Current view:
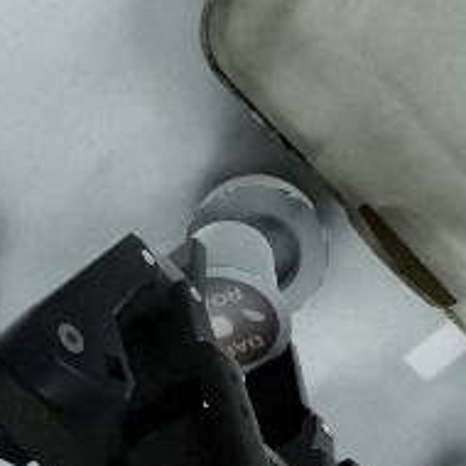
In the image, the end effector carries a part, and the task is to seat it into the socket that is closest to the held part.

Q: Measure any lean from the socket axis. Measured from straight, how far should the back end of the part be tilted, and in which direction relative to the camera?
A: 14°, toward the camera
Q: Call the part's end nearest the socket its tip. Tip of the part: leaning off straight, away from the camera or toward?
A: Toward
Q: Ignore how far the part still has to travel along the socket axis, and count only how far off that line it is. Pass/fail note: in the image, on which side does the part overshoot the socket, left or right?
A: Left
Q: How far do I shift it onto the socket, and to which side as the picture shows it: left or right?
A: 11.1 mm to the right
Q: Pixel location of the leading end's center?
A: (229, 258)
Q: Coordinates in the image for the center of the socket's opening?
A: (255, 257)
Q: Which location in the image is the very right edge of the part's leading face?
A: (272, 262)
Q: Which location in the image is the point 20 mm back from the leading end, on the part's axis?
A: (225, 286)
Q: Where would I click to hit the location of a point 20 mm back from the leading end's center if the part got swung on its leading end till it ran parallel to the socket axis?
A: (226, 275)
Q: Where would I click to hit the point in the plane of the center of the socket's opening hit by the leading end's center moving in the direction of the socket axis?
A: (229, 254)
